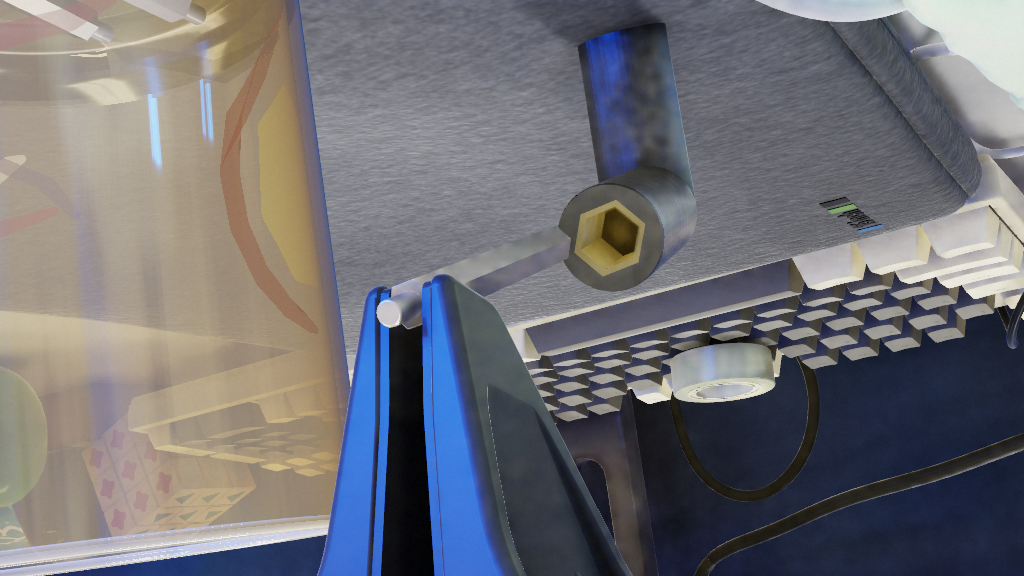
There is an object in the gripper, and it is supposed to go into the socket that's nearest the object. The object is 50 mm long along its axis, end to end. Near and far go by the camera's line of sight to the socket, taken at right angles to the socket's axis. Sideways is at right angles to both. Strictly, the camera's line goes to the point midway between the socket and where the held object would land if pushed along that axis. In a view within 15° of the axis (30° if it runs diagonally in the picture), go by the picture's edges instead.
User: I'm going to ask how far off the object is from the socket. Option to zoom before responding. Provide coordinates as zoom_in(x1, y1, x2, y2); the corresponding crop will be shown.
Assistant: zoom_in(430, 90, 680, 340)
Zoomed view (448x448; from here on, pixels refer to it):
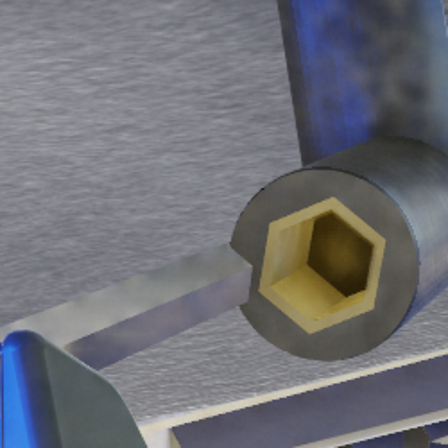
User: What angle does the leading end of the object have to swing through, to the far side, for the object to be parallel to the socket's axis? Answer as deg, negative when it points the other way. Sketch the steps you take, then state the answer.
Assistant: Leading end at (221, 278)
30 mm back along its center line: (65, 342)
If it were straight, that would be at (94, 346)
The difference has a component of 24.3 px to the far side
At about 14.61 px/mm, that's 24.3 / 14.61 = 1.7 mm
Its tail end leans asin(1.7 / 30) = 3° that way, so its leading end points to the near side
Final answer: 3
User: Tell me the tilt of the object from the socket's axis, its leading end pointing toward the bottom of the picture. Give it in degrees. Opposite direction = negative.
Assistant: 2
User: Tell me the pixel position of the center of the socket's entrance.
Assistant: (321, 265)
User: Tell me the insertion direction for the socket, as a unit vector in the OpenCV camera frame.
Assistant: [0.30, -0.18, 0.94]
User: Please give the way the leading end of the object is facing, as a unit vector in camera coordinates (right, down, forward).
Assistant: [0.36, -0.17, 0.92]
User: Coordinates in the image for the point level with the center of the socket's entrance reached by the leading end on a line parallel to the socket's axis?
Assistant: (301, 234)
